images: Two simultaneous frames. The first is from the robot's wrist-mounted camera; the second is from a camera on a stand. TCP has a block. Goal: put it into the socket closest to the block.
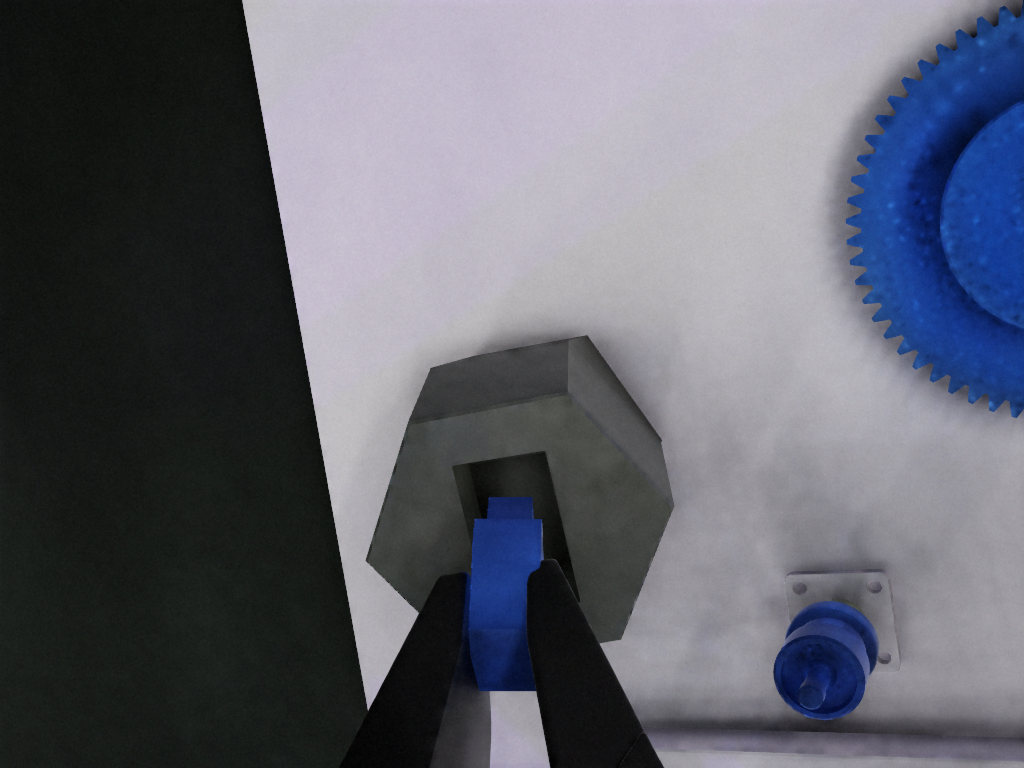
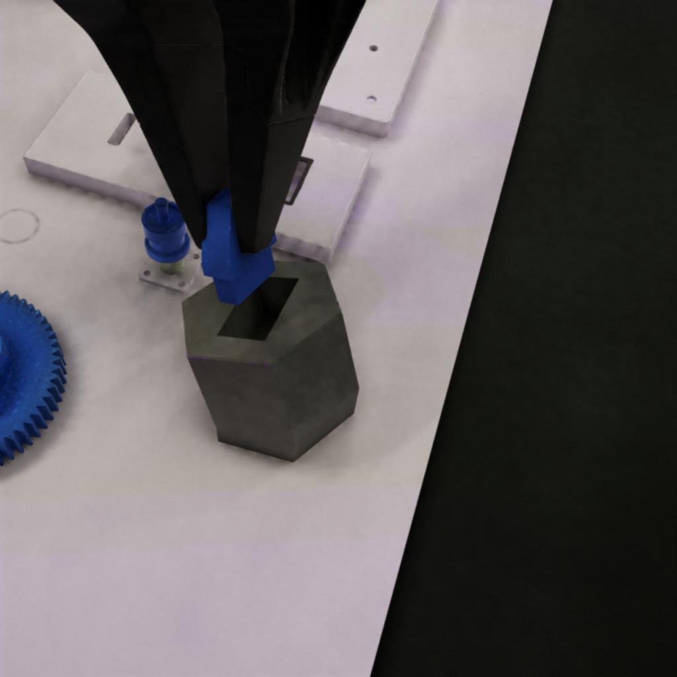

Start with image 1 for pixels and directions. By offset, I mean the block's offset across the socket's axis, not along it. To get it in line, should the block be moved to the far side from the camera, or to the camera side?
To the far side from the camera, 2 mm.

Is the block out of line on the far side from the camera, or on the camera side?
On the camera side, 2 mm.

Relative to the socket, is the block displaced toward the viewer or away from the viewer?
Toward the viewer

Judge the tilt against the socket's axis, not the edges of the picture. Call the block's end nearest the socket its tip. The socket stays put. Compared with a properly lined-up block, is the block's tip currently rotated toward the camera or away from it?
The tip is rotated 6° toward the camera.

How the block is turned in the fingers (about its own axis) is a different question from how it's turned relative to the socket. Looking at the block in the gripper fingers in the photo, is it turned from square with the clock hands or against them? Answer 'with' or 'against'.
with

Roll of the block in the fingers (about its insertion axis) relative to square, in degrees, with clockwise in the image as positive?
9°

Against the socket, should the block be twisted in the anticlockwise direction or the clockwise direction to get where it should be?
anticlockwise

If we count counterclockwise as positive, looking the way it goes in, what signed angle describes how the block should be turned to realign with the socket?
10°
